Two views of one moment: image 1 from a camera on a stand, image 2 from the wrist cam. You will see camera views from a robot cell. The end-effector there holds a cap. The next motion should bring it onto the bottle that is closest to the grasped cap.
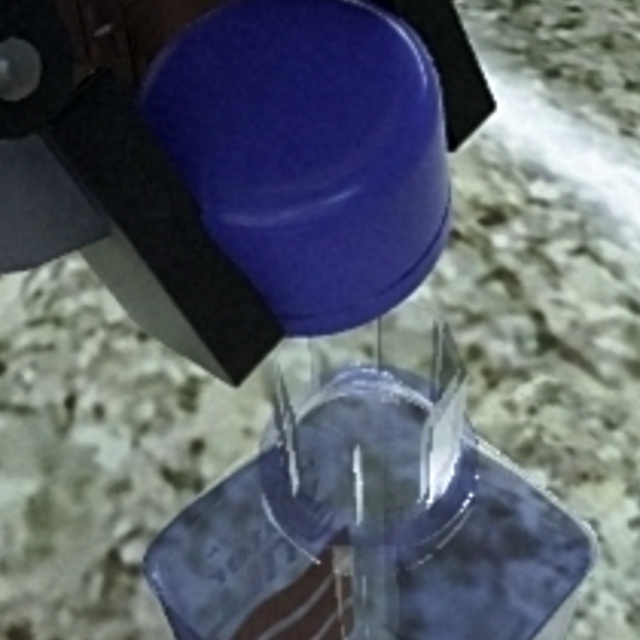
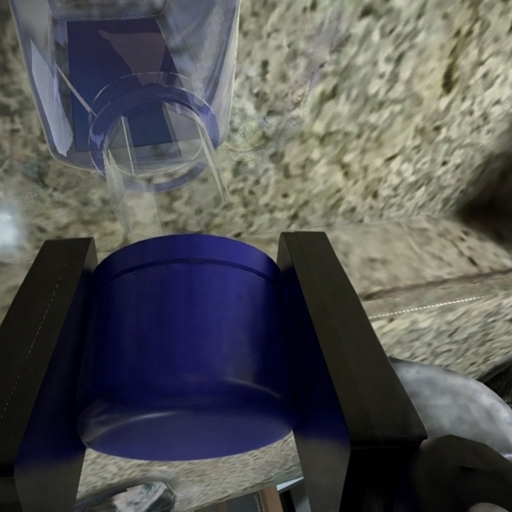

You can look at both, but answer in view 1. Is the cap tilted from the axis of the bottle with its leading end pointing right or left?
right

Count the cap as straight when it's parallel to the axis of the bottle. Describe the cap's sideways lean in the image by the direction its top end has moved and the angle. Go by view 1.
Left, 6°

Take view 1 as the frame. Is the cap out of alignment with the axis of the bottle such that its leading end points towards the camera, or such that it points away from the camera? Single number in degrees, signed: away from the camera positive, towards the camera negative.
11

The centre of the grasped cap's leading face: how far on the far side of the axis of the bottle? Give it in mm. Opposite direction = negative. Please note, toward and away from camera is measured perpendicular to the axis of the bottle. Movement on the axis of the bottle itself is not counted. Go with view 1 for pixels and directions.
2.3

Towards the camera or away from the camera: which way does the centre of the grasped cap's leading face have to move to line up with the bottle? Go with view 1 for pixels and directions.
towards
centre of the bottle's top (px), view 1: (366, 365)
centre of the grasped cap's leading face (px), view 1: (311, 212)
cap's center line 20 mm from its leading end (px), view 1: (281, 102)
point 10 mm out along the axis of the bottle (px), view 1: (365, 315)
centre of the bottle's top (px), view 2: (173, 204)
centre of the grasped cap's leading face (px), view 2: (188, 291)
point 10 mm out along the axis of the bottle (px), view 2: (183, 238)
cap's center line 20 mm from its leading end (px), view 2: (188, 420)
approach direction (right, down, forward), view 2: [-0.28, -0.70, 0.66]
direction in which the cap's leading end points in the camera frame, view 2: [-0.07, -0.76, 0.65]
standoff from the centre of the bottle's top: 26.0 mm
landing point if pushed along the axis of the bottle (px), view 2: (160, 186)
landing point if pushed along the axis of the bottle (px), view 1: (321, 353)

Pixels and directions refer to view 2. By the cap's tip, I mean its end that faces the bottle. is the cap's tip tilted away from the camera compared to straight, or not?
no
